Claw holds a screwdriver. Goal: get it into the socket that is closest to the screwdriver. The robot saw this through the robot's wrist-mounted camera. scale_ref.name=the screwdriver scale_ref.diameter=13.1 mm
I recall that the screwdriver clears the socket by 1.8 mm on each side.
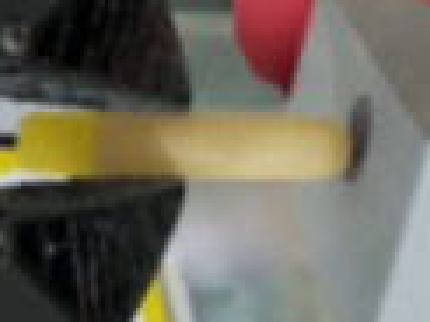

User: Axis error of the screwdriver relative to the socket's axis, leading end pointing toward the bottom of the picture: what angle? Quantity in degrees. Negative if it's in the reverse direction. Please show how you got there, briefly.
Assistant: Leading end at [343, 147]
50 mm back along its center line: [88, 143]
If it were straight, that would be at [91, 111]
The difference has a component of 32.0 px toward the bottom of the picture
At about 5.31 px/mm, that's 32.0 / 5.31 = 6.0 mm
Its tail end leans asin(6.0 / 50) = 7° that way, so its leading end points toward the top of the picture
Answer: -7
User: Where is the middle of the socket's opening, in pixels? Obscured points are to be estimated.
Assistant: [356, 138]
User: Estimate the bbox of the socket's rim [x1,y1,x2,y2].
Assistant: [344, 99, 368, 177]
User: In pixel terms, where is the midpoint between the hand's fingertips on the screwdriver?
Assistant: [166, 145]
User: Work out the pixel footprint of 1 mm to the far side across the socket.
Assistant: 1.2
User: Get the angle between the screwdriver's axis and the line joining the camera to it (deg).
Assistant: 72 degrees
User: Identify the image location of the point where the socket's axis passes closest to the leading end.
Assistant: [347, 137]
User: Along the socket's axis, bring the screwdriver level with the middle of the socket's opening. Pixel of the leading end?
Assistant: [352, 148]
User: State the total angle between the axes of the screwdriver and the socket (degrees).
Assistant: 8 degrees
